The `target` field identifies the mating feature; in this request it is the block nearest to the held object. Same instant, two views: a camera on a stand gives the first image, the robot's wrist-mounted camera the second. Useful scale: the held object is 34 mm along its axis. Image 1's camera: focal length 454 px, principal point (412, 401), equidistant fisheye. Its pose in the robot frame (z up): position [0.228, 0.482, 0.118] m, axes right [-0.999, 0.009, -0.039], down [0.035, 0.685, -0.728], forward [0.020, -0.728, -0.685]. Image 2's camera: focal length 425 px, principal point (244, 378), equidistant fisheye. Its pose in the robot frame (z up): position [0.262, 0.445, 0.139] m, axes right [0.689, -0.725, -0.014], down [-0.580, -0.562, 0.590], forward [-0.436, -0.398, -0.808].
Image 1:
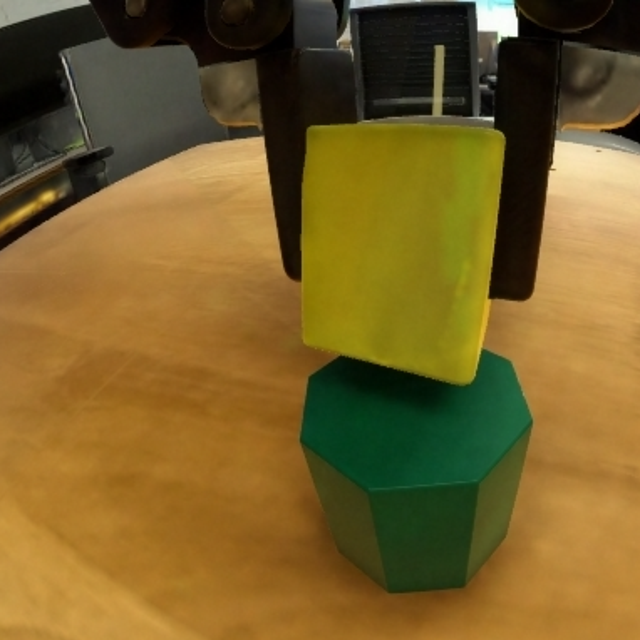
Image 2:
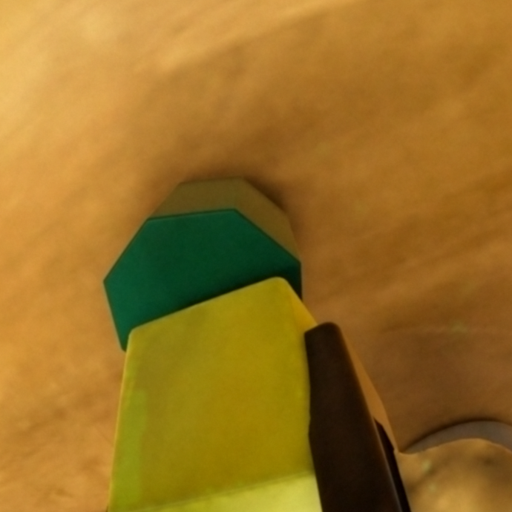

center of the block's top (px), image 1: (413, 396)
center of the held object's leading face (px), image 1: (402, 333)
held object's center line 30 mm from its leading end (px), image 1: (413, 157)
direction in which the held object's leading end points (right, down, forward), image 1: [-0.07, 0.86, 0.50]
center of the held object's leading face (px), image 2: (245, 350)
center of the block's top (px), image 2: (203, 308)
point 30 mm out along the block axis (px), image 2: (182, 413)
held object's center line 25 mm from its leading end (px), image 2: (258, 473)
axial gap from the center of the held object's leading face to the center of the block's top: 6.2 mm
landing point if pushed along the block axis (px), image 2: (245, 333)
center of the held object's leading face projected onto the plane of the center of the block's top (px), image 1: (403, 361)

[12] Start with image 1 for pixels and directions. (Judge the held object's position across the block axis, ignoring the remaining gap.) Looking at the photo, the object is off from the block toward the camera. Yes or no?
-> No

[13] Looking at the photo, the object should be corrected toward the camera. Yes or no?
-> Yes

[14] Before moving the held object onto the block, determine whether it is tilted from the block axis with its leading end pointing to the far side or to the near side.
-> near side

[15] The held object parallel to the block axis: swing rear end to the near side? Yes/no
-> yes
